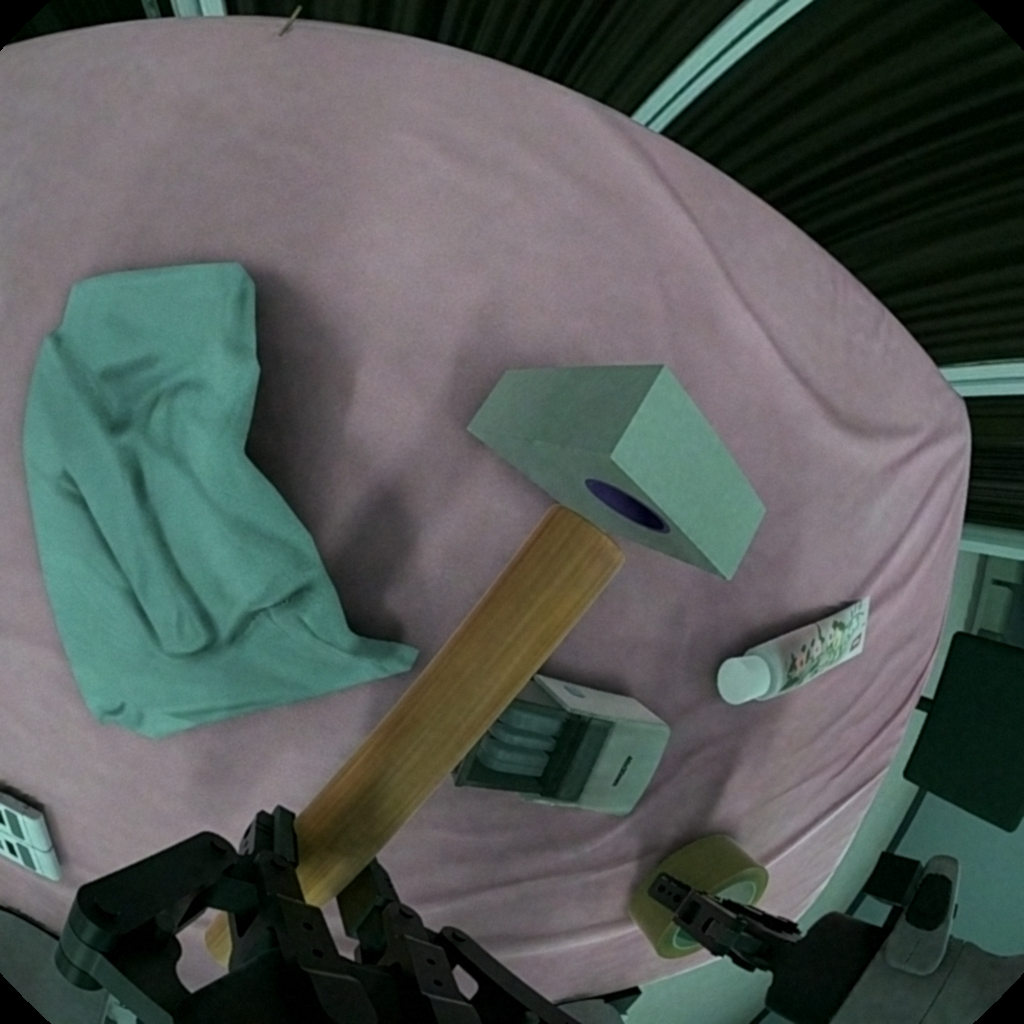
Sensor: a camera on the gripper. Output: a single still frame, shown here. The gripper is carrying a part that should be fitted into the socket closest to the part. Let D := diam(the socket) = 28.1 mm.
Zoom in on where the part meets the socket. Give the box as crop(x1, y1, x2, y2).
crop(230, 280, 820, 870)
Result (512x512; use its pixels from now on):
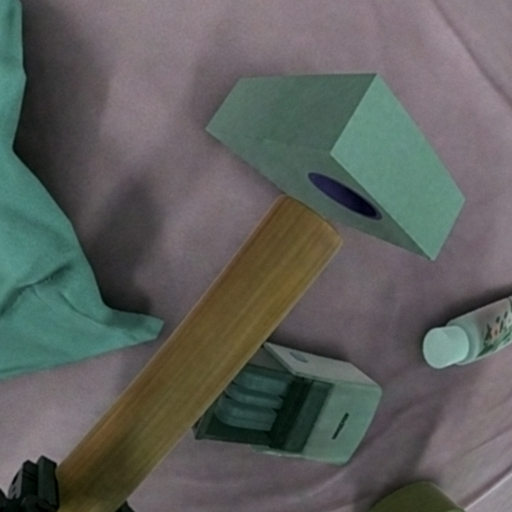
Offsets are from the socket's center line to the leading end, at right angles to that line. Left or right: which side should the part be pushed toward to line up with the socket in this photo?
right
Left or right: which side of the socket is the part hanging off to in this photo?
left
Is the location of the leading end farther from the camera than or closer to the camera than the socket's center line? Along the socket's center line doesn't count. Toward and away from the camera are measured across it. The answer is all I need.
Closer
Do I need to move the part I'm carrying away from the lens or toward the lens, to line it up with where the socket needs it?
I need to move it away from the lens.
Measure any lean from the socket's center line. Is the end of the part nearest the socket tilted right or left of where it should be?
right
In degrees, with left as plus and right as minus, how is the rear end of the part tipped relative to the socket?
+6°
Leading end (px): (313, 216)
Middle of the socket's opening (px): (344, 197)
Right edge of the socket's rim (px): (376, 216)
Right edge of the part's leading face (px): (344, 240)
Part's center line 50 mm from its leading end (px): (222, 332)
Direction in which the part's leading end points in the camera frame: [0.62, -0.78, 0.07]
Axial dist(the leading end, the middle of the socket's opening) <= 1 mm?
No
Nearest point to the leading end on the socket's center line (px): (324, 230)
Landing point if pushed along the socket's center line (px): (335, 180)
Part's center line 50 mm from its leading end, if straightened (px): (233, 340)
